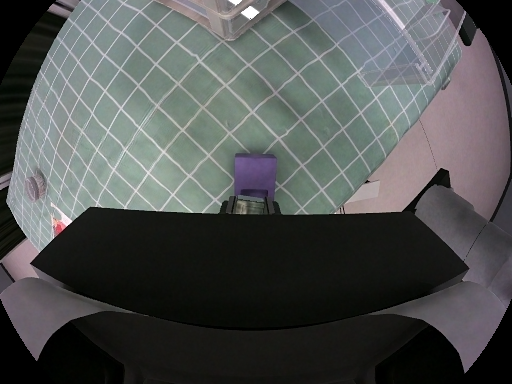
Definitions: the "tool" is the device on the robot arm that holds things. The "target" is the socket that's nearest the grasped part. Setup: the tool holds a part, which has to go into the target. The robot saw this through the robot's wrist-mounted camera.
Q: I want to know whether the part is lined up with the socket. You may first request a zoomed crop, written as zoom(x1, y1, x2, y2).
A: zoom(210, 140, 310, 240)
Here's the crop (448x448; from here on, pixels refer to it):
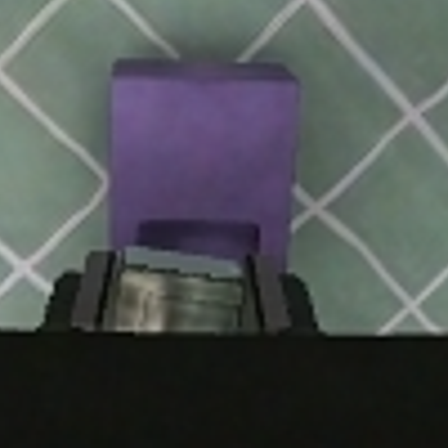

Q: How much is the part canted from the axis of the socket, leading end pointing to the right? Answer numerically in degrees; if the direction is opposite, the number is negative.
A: -1

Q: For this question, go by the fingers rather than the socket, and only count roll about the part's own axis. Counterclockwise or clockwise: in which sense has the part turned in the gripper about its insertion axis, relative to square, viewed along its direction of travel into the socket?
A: Clockwise

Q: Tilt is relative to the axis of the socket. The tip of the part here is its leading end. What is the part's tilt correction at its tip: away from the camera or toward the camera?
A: The tip needs 7° toward the camera.

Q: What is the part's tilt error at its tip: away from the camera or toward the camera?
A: The tip is off by 7° away from the camera.

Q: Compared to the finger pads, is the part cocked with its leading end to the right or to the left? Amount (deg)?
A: 2° left

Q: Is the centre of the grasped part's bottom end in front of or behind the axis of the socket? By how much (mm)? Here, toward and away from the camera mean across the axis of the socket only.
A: 2.7 mm behind

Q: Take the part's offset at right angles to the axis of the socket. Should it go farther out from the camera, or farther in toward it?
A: Farther in toward the camera, 2.7 mm.

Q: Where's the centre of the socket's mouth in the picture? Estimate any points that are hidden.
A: (197, 263)

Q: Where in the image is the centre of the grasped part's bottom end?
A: (174, 293)

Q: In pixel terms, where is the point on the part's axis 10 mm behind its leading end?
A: (175, 305)

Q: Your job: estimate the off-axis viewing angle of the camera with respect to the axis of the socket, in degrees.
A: 23

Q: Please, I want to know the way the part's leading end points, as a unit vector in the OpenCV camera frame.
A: [-0.07, -0.24, 0.97]

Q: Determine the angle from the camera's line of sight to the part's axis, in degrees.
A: 18

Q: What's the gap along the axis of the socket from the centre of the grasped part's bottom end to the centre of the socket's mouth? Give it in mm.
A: Hard to tell at this size: about 0 to 15 mm. A closer look would settle it.

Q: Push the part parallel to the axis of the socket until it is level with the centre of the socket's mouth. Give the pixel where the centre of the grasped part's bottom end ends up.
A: (172, 275)

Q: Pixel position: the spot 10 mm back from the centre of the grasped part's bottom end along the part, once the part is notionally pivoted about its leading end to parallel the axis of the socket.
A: (175, 310)
